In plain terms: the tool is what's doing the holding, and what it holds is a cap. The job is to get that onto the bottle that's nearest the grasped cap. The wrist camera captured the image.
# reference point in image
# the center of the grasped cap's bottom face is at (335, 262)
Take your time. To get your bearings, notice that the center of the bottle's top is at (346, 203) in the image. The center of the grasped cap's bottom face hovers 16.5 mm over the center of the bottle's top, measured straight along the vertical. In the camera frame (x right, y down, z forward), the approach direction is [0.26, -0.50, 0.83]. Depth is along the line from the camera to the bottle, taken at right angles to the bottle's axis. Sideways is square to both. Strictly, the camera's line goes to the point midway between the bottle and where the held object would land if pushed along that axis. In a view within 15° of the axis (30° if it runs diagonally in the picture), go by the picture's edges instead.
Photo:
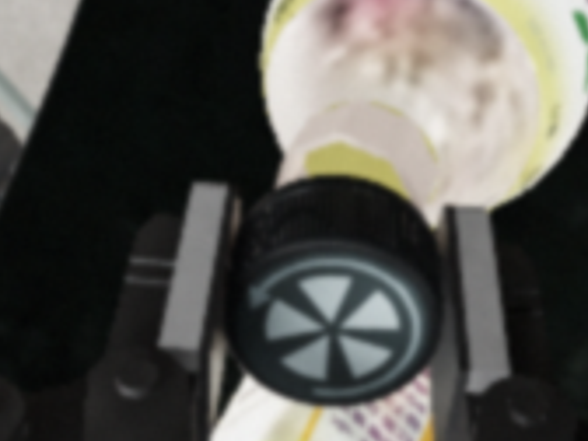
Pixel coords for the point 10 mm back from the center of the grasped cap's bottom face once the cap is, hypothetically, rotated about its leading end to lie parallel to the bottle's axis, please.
(315, 299)
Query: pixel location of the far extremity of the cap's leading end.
(295, 336)
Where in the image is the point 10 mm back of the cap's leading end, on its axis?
(333, 302)
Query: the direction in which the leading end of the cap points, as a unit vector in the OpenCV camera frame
[-0.01, -0.55, 0.84]
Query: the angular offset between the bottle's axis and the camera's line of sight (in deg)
35°
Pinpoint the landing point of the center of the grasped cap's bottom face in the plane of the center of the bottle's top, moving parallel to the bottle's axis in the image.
(365, 208)
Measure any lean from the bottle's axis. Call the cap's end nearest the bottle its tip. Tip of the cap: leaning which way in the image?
Left
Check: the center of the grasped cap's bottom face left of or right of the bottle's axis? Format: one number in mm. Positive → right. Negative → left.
3
